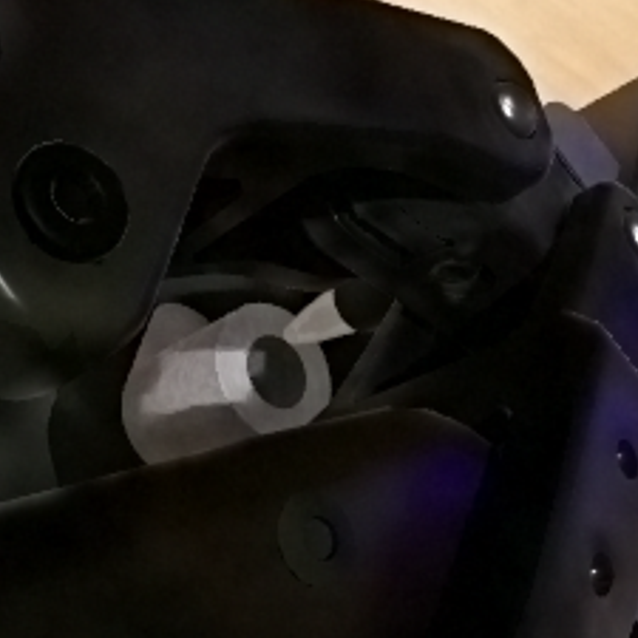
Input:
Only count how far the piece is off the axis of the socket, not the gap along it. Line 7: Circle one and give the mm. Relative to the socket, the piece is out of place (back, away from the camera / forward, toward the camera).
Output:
Forward, toward the camera, 15 mm

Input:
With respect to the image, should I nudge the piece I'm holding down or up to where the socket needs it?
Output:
down

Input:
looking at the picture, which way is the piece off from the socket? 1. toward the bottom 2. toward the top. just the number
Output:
2
